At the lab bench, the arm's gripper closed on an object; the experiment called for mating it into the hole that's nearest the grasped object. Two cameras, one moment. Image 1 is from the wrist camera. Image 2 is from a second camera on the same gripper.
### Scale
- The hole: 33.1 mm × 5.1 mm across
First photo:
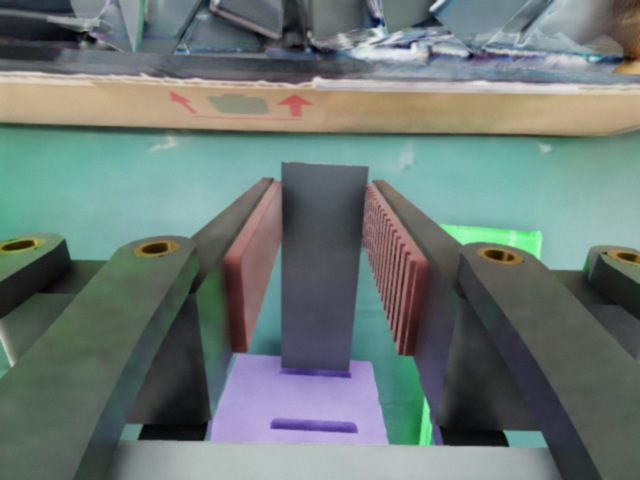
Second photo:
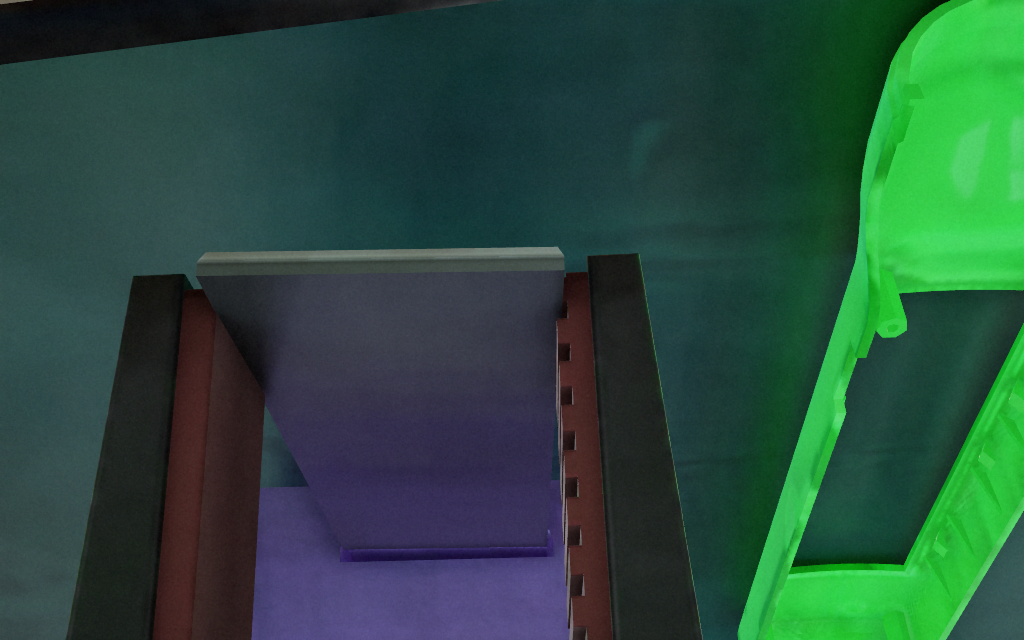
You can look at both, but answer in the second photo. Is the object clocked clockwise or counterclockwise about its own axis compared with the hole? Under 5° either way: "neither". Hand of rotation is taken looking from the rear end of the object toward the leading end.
neither
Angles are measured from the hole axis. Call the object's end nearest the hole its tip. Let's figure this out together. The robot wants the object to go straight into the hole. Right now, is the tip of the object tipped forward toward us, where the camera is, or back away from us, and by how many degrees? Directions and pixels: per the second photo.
Back away from us, 3.8 degrees.
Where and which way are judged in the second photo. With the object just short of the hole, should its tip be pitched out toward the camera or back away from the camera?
Out toward the camera
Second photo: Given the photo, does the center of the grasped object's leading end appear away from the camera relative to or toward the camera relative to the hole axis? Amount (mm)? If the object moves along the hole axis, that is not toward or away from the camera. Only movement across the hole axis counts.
toward, 0.2 mm
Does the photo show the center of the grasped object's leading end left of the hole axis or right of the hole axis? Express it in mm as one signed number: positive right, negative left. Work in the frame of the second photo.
-0.2
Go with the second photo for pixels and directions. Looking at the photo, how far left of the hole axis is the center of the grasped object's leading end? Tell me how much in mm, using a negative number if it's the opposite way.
0.2
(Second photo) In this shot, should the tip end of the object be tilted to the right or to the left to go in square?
It should be tilted to the left.
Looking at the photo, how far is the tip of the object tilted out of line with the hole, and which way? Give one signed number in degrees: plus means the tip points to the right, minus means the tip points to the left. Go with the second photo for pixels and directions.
1.7°
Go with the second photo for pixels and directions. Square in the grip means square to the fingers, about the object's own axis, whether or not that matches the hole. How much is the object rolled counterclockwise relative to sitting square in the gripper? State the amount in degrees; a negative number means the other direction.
-1.2
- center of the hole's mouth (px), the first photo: (315,372)
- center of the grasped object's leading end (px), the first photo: (315,367)
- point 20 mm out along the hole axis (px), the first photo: (318,335)
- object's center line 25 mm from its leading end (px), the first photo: (317,322)
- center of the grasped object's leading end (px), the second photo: (445,538)
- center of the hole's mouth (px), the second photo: (447,543)
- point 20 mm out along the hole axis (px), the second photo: (442,498)
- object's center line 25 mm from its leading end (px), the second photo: (434,491)
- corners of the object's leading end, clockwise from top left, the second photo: (344,530), (546,527), (546,546), (343,549)
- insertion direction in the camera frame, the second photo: [-0.01, 0.48, 0.88]
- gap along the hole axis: 3.0 mm
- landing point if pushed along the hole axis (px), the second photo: (445,545)
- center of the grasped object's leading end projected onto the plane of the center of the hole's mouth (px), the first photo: (314,372)
